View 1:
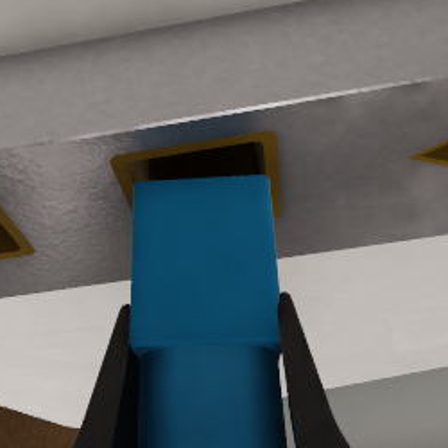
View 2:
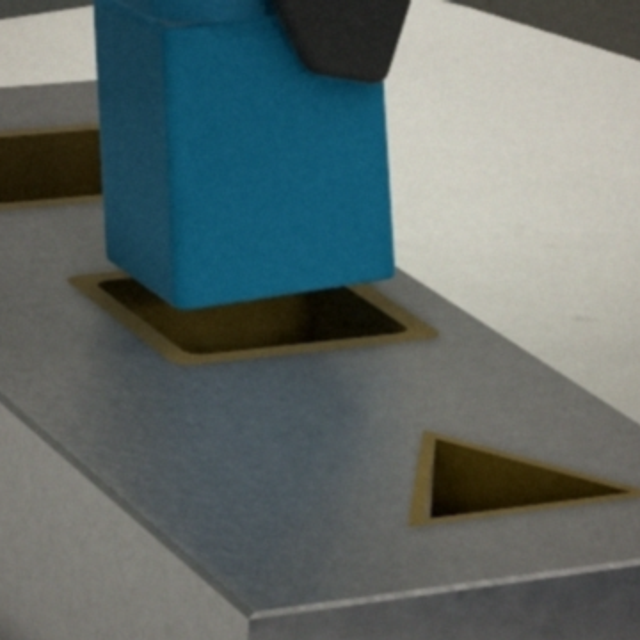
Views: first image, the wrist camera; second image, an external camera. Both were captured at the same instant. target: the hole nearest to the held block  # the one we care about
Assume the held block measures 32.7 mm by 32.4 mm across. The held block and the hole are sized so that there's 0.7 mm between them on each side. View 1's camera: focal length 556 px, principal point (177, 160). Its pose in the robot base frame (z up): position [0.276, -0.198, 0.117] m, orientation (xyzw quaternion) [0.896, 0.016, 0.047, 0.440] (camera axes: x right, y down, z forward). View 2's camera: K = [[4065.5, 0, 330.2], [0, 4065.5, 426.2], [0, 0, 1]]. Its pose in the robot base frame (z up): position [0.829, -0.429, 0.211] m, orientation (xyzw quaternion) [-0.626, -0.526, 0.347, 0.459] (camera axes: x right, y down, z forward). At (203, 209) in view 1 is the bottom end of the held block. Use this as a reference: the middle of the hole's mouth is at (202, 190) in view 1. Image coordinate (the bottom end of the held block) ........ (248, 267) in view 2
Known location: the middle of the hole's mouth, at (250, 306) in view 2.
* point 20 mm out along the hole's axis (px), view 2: (256, 169)
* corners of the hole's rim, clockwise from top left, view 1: (124, 162), (262, 140), (268, 213), (152, 230)
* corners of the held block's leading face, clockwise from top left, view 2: (102, 257), (314, 226), (400, 278), (178, 312)
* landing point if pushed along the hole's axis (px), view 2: (247, 306)
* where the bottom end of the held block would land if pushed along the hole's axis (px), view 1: (201, 191)
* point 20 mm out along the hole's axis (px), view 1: (210, 257)
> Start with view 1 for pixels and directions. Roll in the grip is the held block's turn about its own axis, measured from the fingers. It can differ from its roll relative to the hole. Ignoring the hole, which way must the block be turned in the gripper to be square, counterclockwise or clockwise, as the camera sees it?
It must be turned counterclockwise in the gripper.
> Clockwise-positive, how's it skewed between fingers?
+6°
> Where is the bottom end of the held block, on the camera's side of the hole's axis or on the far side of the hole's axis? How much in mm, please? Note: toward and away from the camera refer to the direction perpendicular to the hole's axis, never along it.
far side, 0.5 mm
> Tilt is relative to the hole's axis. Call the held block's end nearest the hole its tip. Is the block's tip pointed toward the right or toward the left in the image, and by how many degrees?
Toward the right, 4°
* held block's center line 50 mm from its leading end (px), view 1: (211, 418)
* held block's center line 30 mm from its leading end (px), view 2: (237, 57)
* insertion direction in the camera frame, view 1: [-0.07, -0.79, 0.61]
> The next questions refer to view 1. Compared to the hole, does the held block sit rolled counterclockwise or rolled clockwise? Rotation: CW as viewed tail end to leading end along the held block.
clockwise
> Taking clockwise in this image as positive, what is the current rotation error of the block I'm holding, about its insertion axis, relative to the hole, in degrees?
+4°
